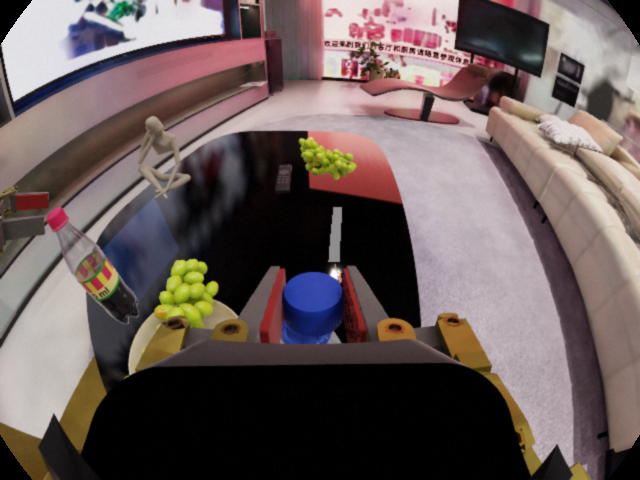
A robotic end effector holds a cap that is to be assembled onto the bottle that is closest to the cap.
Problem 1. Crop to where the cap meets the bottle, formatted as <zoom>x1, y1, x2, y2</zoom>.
<zoom>230, 260, 360, 390</zoom>
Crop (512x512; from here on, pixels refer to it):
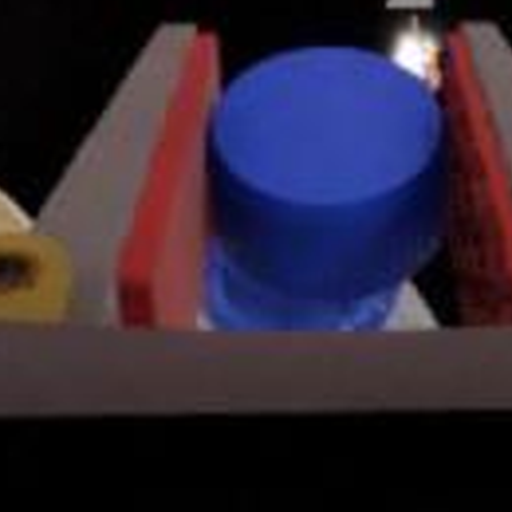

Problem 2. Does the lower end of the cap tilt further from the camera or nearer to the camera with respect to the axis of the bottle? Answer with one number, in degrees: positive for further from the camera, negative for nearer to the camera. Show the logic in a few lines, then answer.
Lower end at (329, 208)
10 mm back along its center line: (327, 154)
If it were straight, that would be at (327, 167)
The difference has a component of 13.8 px further from the camera
At about 6.9 px/mm, that's 13.8 / 6.9 = 2.0 mm
Its rear end leans asin(2.0 / 10) = 12° that way, so its lower end points nearer to the camera
=> -12

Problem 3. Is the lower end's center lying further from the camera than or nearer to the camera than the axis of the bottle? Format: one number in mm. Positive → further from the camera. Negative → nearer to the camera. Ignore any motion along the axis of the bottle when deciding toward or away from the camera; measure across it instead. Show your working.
Lower end at (329, 208), bottle at (291, 215)
Gap along the axis ≈ 10.2 mm
Pushed straight on, it lands at (331, 245)
Its miss has a component of 32.8 px nearer to the camera
Scale that way ≈ 6.27 px/mm
Offset = 32.8 / 6.27 = 5.2 mm
=> -5.2
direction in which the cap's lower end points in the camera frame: [0.00, 0.84, 0.54]
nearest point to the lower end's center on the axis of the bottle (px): (287, 177)
